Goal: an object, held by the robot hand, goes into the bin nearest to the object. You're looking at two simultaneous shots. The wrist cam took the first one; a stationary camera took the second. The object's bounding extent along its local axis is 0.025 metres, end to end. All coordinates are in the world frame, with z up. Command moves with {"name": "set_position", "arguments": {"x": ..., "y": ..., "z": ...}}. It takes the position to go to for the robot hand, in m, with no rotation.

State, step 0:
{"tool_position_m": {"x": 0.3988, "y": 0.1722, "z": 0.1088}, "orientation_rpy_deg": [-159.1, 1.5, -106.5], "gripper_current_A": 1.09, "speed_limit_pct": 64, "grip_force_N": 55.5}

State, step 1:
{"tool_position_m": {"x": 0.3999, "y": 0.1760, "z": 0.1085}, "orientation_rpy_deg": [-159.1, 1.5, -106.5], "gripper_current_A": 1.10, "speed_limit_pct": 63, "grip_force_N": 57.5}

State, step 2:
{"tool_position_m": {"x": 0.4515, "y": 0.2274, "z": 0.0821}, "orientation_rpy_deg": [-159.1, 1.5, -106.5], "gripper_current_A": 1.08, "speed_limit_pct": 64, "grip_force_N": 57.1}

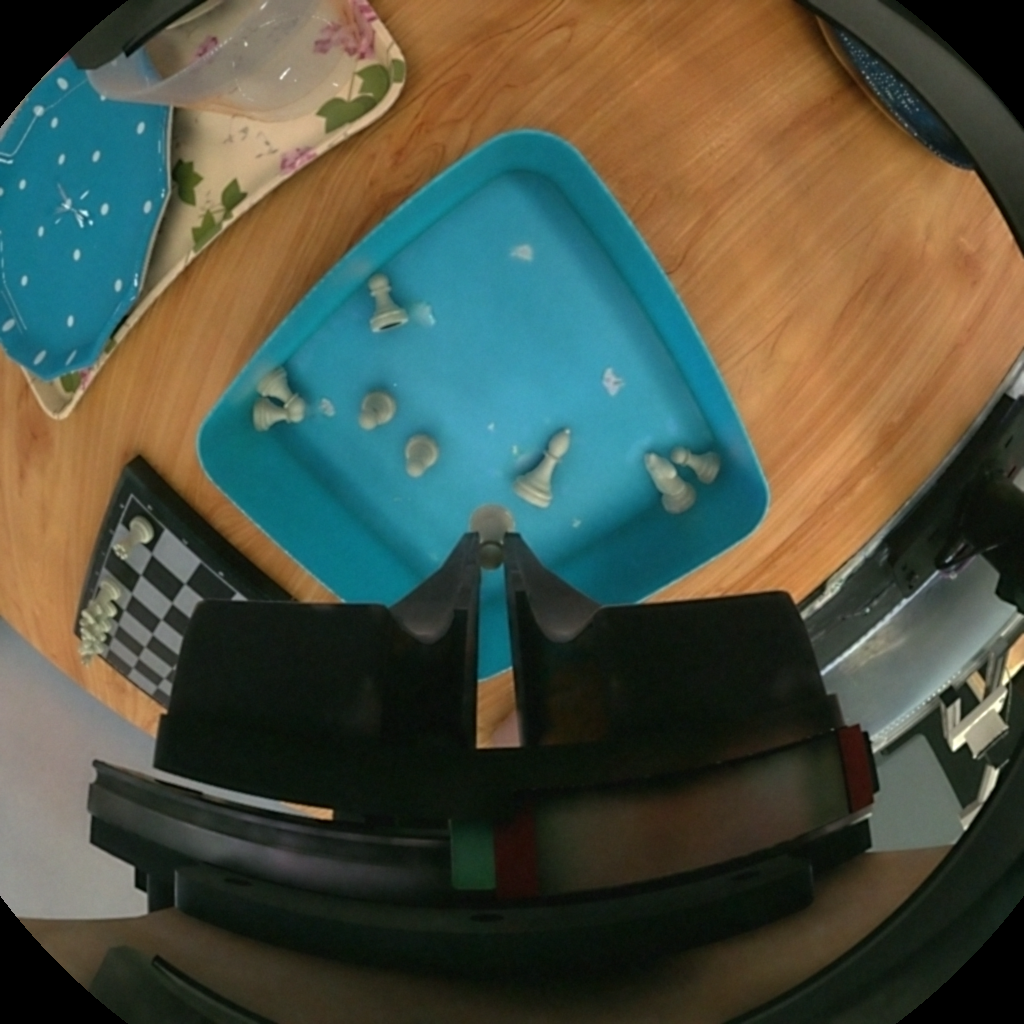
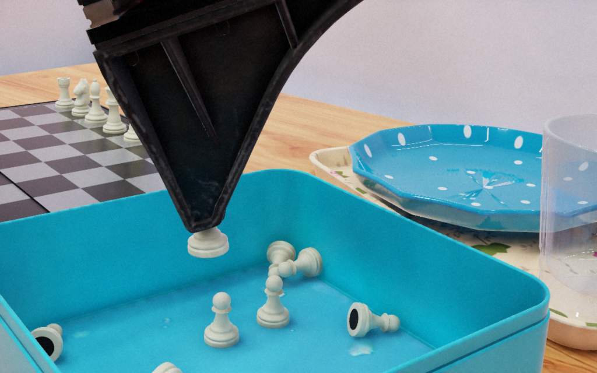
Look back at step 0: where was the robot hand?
{"x": 0.3988, "y": 0.1722, "z": 0.1088}

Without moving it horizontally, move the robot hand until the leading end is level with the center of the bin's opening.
{"name": "set_position", "arguments": {"x": 0.4515, "y": 0.2274, "z": 0.0769}}

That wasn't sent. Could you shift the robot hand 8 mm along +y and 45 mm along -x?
{"name": "set_position", "arguments": {"x": 0.4065, "y": 0.2354, "z": 0.0821}}

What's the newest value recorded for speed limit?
64%
